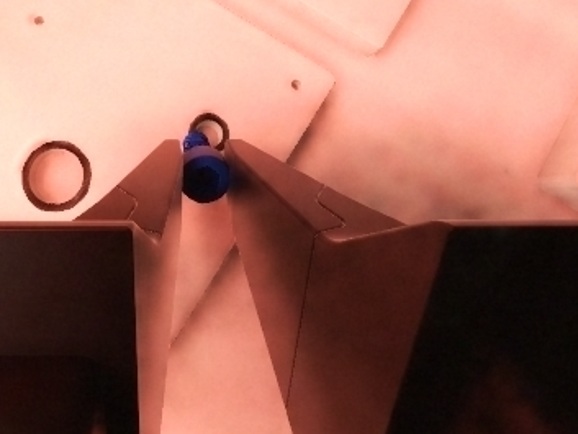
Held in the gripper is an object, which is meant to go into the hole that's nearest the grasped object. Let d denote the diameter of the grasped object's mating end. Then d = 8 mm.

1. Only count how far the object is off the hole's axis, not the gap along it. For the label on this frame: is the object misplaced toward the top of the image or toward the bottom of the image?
Bottom
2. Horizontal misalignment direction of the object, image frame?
left
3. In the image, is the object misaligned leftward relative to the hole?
Yes
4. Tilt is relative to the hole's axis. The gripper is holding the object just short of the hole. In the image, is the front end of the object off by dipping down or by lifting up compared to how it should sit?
up
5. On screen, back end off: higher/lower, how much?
Lower, 26°
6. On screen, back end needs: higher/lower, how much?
Higher, 26°
